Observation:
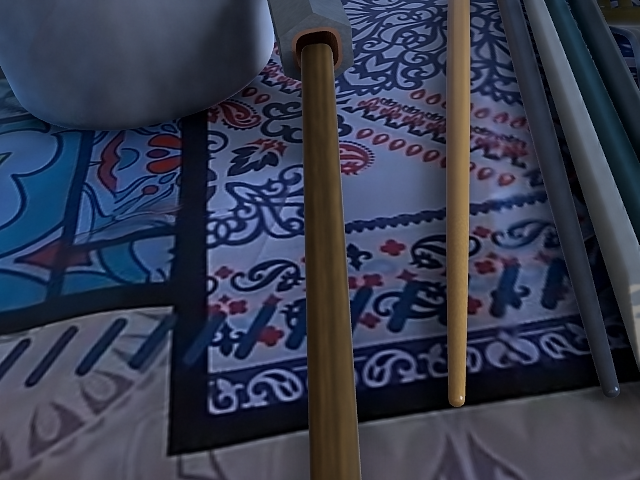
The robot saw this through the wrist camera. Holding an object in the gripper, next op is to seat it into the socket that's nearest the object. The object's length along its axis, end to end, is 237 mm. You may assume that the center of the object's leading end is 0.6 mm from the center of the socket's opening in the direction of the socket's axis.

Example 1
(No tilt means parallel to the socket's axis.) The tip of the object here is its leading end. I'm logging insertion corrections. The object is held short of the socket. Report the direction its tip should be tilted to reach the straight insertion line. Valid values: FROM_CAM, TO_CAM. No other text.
FROM_CAM
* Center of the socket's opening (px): [317, 51]
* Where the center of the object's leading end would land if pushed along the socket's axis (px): [316, 54]
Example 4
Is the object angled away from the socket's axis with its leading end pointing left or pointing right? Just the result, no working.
Right
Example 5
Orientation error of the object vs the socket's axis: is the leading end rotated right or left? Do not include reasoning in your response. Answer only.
Right
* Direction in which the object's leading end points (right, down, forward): [-0.03, -0.75, 0.66]
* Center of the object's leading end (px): [317, 55]
